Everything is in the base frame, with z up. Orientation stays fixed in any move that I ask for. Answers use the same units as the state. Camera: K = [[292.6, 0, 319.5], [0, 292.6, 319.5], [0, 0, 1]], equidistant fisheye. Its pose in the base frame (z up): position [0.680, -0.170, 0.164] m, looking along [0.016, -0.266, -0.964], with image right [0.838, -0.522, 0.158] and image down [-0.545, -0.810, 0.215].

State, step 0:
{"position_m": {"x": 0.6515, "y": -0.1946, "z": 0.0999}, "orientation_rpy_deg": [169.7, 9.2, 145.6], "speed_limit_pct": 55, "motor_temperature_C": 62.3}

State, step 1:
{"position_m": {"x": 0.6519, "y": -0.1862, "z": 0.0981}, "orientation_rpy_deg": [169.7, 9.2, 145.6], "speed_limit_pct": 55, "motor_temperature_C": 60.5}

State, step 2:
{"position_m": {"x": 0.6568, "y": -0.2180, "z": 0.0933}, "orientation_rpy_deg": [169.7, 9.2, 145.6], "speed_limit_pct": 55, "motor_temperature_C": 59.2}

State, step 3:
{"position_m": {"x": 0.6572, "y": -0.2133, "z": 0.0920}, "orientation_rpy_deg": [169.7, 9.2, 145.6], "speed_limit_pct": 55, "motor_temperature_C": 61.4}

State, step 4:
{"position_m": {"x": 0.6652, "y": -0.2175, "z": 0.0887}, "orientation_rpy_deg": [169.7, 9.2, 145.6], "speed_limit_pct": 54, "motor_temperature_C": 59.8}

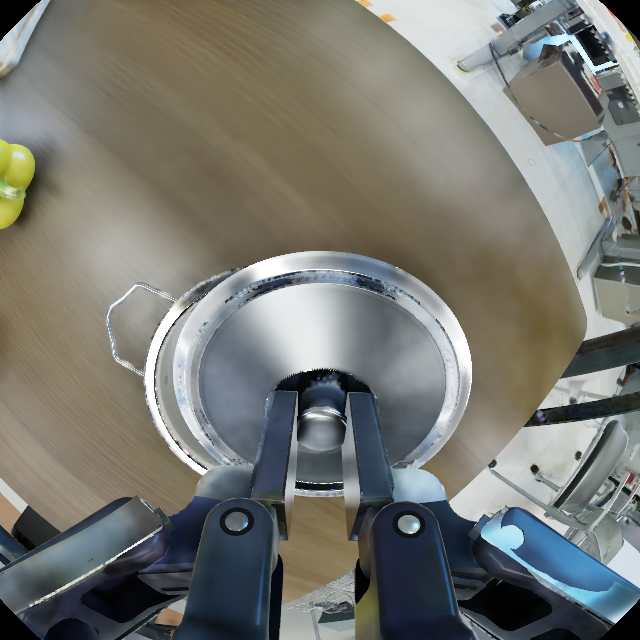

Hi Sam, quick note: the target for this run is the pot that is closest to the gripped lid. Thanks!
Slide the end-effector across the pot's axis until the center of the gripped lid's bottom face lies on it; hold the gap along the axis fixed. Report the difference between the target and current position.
{"x": -0.0173, "y": 0.0041, "z": 0.0000}

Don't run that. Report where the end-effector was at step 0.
{"x": 0.6515, "y": -0.1946, "z": 0.0999}

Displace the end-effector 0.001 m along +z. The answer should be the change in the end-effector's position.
{"x": 0.0000, "y": 0.0000, "z": 0.0010}
